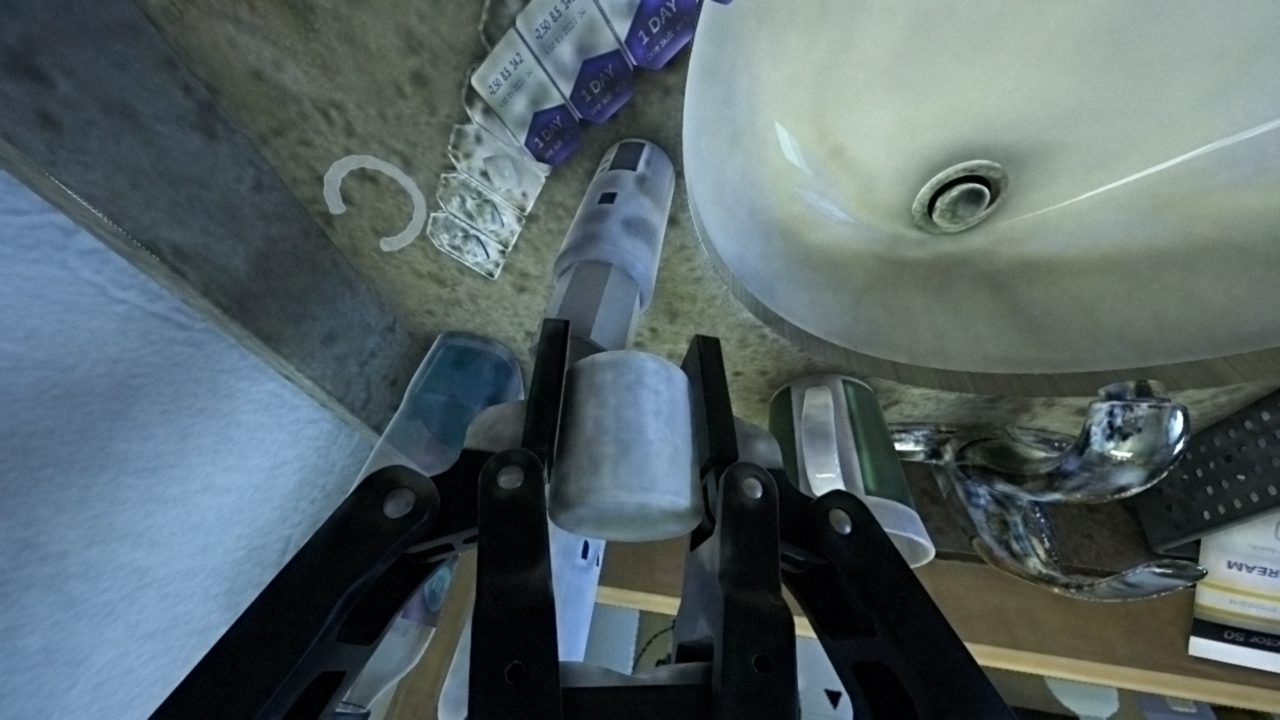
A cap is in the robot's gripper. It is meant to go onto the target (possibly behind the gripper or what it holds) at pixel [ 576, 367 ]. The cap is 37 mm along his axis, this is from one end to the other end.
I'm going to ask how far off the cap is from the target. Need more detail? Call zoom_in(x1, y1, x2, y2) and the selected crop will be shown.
zoom_in(440, 270, 780, 610)
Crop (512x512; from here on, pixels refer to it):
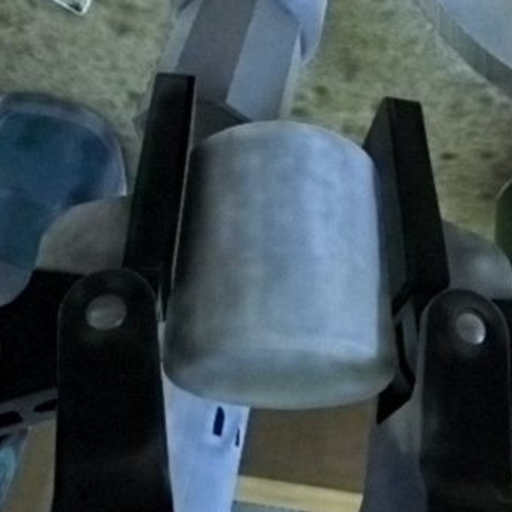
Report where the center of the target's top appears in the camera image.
[205, 146]
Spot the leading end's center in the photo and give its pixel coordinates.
[281, 174]
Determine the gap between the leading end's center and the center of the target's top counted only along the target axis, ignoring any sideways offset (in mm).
7.7 mm
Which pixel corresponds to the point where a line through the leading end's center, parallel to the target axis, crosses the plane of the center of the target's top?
[288, 142]
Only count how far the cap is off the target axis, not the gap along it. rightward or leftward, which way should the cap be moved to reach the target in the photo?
leftward
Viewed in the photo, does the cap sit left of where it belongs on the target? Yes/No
No
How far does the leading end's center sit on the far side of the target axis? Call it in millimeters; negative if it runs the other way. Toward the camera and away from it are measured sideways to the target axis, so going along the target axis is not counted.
-8.5
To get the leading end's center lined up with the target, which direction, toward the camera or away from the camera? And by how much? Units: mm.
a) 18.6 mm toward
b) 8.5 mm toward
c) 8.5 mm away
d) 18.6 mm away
c
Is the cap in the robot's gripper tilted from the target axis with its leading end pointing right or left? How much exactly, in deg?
Left, 9°
